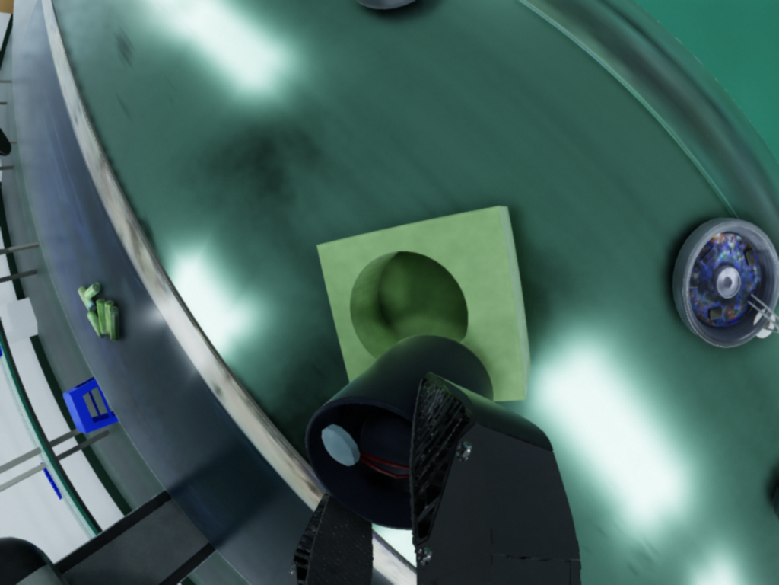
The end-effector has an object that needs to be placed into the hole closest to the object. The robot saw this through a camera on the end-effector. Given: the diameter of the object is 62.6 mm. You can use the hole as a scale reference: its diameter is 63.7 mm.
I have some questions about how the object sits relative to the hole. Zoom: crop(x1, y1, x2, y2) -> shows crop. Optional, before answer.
crop(270, 130, 720, 580)
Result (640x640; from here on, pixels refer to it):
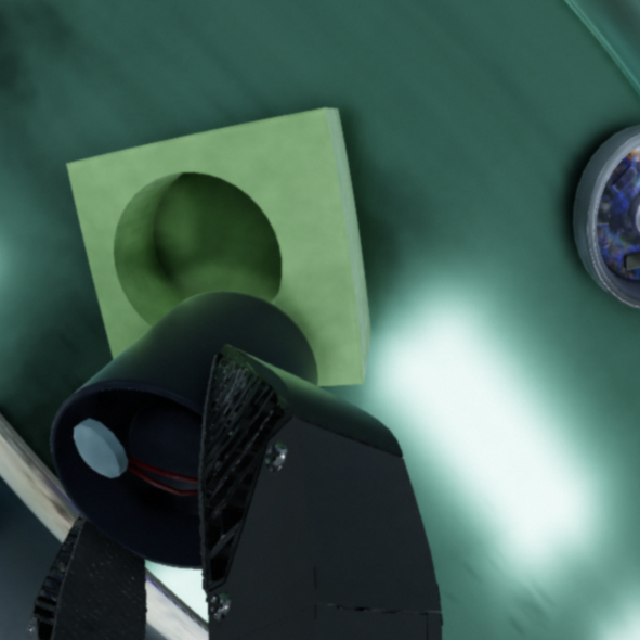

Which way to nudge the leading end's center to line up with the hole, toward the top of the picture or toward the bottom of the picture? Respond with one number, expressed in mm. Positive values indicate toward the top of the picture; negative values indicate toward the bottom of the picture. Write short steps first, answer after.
Leading end at (233, 369), hole at (192, 262)
Gap along the axis ≈ 2.8 mm
Pushed straight in, it lands at (235, 366)
Its miss has a component of 96.6 px toward the bottom of the picture
Scale that way ≈ 2.57 px/mm
Offset = 96.6 / 2.57 = 37.6 mm
Final answer: +37.6

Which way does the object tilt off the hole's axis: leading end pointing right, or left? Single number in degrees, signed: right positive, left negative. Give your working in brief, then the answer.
Leading end at (233, 369)
50 mm back along its center line: (179, 447)
If it were straight, that would be at (180, 447)
The difference has a component of 0.8 px left
At about 3.37 px/mm, that's 0.8 / 3.37 = 0.2 mm
Its tail end leans asin(0.2 / 50) = 0° that way
Final answer: 0

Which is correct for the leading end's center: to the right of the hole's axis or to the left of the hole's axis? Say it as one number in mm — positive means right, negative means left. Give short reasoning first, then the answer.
Leading end at (233, 369), hole at (192, 262)
Gap along the axis ≈ 2.8 mm
Pushed straight in, it lands at (235, 366)
Its miss has a component of 46.9 px right
Scale that way ≈ 2.68 px/mm
Offset = 46.9 / 2.68 = 17.5 mm
Final answer: +17.5
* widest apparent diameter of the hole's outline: 180 px
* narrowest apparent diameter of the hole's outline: 160 px
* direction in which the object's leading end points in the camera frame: [0.40, -0.22, 0.89]
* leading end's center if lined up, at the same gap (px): (189, 265)
